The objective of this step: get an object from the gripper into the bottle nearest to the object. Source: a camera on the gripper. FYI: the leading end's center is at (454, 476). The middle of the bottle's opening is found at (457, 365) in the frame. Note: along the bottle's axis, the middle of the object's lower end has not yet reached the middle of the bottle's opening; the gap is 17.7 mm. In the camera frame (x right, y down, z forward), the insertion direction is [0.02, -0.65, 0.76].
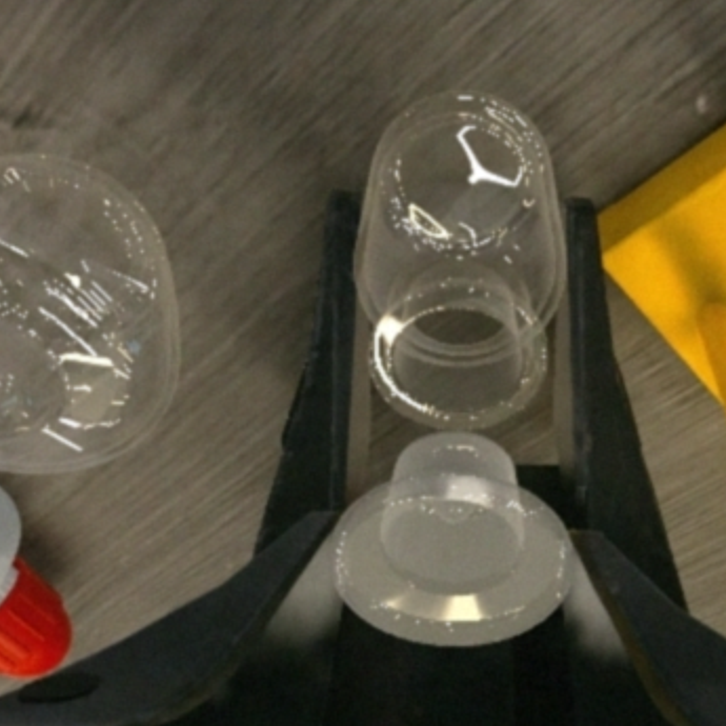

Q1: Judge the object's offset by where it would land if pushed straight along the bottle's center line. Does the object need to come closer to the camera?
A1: Yes.

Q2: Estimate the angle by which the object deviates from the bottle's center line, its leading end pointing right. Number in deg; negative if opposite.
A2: 1

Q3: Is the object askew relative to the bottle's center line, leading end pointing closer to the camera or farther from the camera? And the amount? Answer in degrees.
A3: 1 deg farther

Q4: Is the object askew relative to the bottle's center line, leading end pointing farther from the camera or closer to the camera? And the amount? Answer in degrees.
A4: 1 deg farther

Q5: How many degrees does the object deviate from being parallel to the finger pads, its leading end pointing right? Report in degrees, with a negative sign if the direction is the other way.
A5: 0

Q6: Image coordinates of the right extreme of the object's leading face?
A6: (515, 478)

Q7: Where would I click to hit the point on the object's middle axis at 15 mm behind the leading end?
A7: (452, 539)

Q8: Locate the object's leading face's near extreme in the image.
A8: (455, 430)

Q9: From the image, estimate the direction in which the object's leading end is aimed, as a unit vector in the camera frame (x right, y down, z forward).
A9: [0.04, -0.64, 0.77]

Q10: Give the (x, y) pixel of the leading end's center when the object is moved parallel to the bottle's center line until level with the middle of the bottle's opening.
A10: (456, 412)

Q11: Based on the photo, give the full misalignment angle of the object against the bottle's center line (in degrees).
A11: 1
